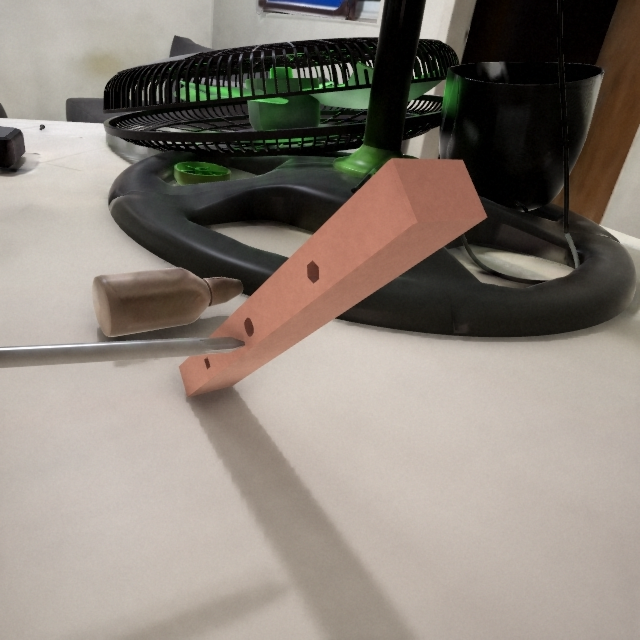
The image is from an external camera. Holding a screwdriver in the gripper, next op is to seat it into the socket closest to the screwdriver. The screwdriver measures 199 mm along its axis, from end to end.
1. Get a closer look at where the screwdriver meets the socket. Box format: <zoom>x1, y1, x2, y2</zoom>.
<zoom>150, 260, 290, 400</zoom>
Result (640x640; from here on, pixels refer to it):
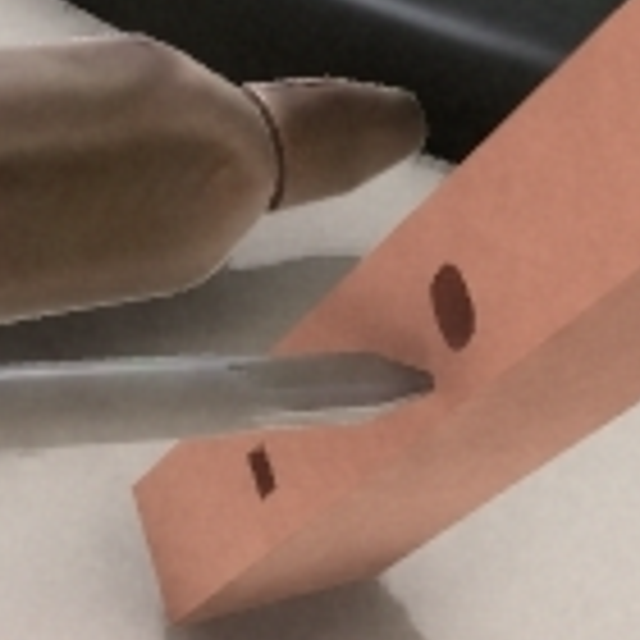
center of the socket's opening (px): [452, 306]
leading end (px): [431, 383]
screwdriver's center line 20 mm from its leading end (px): [154, 398]
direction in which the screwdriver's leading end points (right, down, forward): [0.88, -0.03, 0.47]
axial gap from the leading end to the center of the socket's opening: 1.3 mm
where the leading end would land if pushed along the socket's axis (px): [448, 380]
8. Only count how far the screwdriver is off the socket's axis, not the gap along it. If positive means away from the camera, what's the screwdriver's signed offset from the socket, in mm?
+3.1 mm
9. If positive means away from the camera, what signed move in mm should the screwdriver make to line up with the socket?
-3.1 mm
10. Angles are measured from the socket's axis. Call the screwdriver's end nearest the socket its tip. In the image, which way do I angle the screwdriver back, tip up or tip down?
Tip up
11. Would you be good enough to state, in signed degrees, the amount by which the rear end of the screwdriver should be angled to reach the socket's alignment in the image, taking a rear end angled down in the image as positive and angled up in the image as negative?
+8°
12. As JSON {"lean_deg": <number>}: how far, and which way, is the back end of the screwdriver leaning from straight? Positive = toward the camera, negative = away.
{"lean_deg": -6}
